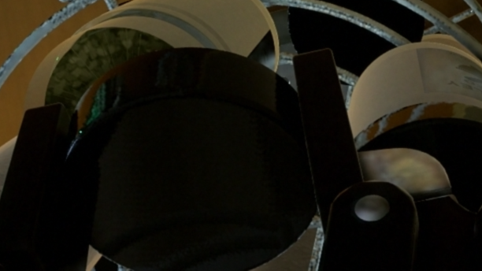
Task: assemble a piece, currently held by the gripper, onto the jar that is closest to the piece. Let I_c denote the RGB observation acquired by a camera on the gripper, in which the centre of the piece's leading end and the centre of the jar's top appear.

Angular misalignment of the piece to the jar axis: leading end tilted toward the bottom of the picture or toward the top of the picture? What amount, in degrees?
Up, 25°

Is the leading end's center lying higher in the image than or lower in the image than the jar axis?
Lower

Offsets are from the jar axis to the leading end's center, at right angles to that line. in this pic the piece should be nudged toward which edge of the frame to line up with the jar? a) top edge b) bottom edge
a

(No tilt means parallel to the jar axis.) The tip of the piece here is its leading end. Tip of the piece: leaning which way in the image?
Left

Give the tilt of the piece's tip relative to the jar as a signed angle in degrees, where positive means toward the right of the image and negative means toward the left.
-10°

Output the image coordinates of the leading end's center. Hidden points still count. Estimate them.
(192,146)

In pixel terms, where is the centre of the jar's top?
(129,116)

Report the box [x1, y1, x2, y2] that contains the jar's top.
[44, 28, 217, 201]

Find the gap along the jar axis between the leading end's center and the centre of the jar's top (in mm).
14.7 mm

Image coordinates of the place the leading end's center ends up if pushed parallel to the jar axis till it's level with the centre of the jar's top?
(208,125)
